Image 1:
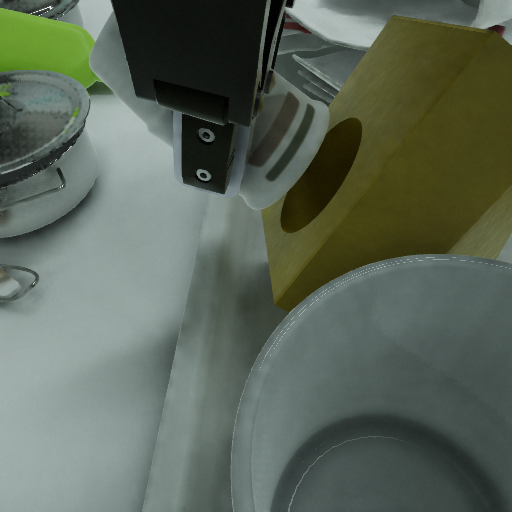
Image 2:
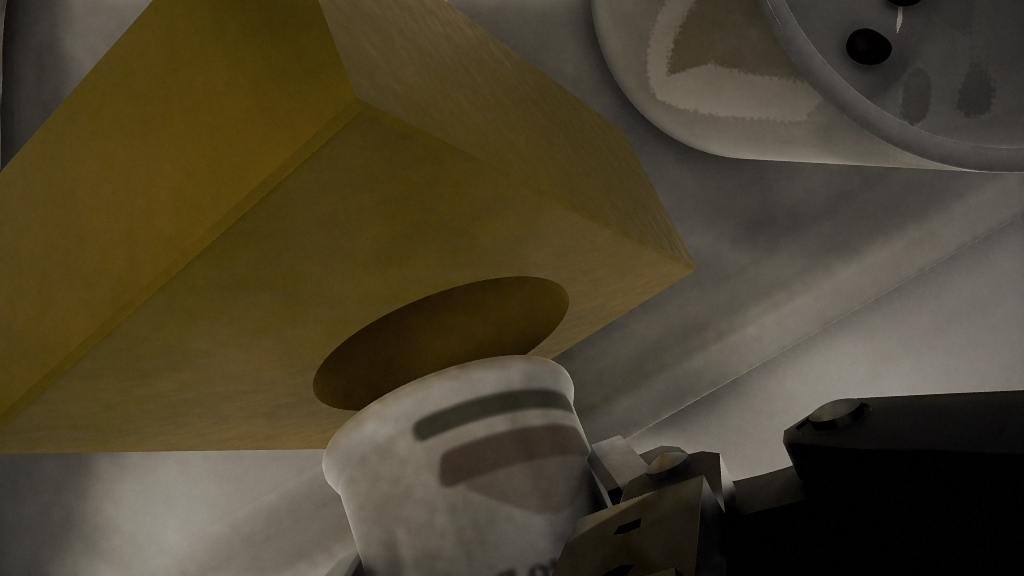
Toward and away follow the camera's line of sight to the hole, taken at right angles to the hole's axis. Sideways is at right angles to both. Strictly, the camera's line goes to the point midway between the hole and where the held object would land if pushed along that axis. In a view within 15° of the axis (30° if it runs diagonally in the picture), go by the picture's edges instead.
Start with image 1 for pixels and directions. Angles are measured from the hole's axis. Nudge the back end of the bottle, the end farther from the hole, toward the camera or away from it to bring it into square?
Away from it
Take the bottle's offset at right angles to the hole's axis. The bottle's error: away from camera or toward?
Away from the camera.
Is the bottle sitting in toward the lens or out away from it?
out
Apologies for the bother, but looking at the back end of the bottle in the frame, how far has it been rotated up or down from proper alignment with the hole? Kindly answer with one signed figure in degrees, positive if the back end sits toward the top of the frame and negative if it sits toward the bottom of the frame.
+4°
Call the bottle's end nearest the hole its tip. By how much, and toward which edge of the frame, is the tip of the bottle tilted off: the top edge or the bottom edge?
4° toward the bottom edge
